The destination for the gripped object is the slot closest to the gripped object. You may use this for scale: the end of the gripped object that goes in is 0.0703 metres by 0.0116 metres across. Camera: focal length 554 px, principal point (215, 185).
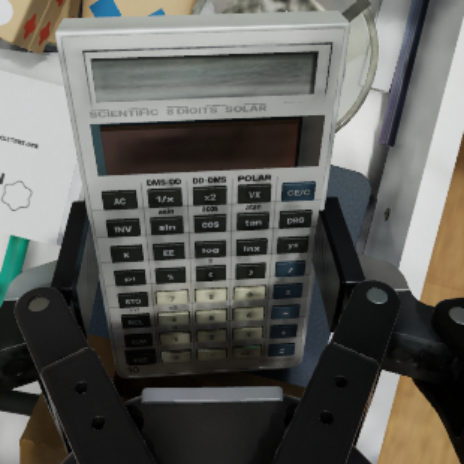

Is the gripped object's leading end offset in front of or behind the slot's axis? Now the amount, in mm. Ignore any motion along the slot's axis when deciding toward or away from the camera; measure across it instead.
behind, 10.8 mm
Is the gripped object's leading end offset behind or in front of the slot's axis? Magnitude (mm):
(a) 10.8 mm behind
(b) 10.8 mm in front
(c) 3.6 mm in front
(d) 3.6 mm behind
a
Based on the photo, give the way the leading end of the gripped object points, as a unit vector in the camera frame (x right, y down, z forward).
[0.01, 0.81, 0.59]
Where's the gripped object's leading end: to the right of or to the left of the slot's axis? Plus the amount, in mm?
left, 3.1 mm
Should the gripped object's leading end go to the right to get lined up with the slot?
yes
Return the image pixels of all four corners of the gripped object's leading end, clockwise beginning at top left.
(122, 356), (293, 345), (298, 368), (120, 379)
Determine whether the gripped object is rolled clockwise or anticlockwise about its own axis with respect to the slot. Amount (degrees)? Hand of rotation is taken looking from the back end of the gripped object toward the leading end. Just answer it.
anticlockwise, 12.3°
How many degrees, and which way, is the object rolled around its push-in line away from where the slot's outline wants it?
12.3° counterclockwise.
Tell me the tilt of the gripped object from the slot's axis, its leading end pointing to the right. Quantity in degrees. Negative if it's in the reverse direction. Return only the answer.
11.3
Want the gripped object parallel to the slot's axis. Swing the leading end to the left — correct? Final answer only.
yes
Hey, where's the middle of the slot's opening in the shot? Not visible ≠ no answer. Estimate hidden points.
(206, 398)
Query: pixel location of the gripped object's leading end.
(209, 361)
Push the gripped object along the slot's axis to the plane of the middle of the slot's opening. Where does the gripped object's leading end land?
(206, 373)
